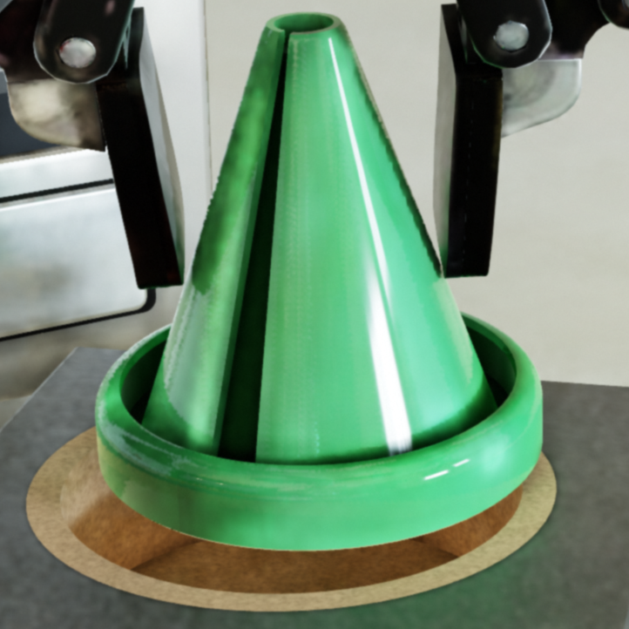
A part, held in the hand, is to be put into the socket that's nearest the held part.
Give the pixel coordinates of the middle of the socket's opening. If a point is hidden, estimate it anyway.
(293, 484)
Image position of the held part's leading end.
(321, 441)
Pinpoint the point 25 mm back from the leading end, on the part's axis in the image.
(315, 297)
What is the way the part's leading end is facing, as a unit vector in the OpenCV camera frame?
[0.02, 0.93, 0.38]
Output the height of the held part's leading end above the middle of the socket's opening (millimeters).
2.1
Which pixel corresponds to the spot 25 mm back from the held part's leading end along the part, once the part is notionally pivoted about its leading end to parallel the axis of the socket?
(317, 294)
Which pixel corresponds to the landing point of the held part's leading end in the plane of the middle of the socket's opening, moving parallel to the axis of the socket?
(321, 453)
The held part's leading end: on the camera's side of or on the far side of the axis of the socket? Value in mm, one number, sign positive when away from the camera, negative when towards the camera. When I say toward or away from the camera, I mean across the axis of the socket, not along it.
11.0
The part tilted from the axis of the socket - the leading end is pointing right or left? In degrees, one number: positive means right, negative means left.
1
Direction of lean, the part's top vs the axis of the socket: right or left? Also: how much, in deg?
1° left
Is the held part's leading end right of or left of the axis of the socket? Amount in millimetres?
4.6 mm right
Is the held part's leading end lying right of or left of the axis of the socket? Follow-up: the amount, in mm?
4.6 mm right
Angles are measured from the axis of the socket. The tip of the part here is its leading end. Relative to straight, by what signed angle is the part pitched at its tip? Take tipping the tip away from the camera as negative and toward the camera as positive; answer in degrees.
-3°
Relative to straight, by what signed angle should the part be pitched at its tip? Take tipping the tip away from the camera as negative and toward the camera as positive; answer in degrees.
+3°
